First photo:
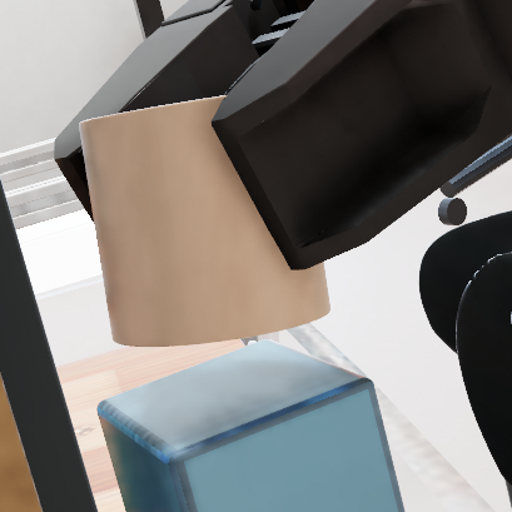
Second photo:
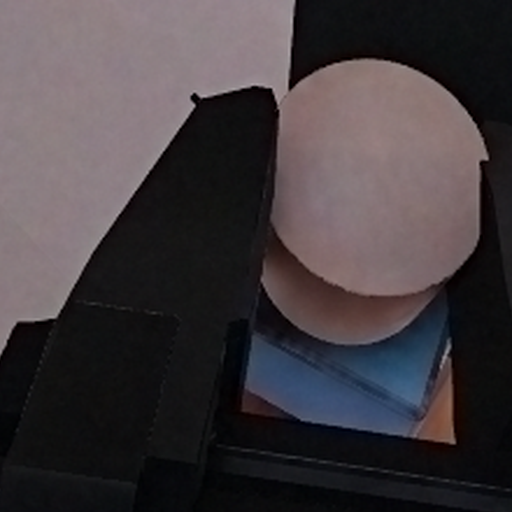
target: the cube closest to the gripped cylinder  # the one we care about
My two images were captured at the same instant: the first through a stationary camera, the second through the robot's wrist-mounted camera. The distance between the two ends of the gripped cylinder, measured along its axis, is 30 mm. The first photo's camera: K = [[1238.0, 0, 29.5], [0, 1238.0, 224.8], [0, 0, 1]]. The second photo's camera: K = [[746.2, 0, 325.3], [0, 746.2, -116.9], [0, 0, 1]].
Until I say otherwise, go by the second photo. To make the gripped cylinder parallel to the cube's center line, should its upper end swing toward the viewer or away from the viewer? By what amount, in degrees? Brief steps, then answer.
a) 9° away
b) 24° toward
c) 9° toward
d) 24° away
Leading end at (347, 235)
20 mm back along its center line: (365, 191)
If it were straight, that would be at (362, 166)
The difference has a component of 22.1 px toward the viewer
At about 6.81 px/mm, that's 22.1 / 6.81 = 3.2 mm
Its upper end leans asin(3.2 / 20) = 9° that way, so its leading end points away from the viewer
Answer: a
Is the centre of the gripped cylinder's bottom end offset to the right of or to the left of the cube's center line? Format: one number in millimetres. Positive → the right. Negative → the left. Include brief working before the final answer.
Leading end at (347, 235), cube at (365, 275)
Gap along the axis ≈ 10.3 mm
Pushed straight on, it lands at (341, 265)
Its miss has a component of 25.6 px to the left
Scale that way ≈ 6.25 px/mm
Offset = 25.6 / 6.25 = 4.1 mm
Answer: -4.1
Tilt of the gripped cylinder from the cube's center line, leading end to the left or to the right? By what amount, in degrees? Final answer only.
4° left
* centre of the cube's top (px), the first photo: (224, 389)
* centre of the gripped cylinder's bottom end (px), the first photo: (220, 324)
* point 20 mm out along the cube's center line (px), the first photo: (188, 253)
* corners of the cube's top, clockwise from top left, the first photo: (91, 401), (269, 334), (377, 375), (170, 457)
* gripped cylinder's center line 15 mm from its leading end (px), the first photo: (203, 214)
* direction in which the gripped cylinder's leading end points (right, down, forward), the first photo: [0.16, 0.99, 0.05]
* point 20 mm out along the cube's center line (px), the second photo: (381, 215)
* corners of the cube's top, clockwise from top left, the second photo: (319, 160), (480, 234), (425, 424), (237, 322)
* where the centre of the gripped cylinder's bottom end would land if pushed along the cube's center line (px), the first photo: (239, 395)
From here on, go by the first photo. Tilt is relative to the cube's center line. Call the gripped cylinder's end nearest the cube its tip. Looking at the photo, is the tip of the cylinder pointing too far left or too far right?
It's pointing too far left.
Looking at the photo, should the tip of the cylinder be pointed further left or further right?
It should be pointed further right.
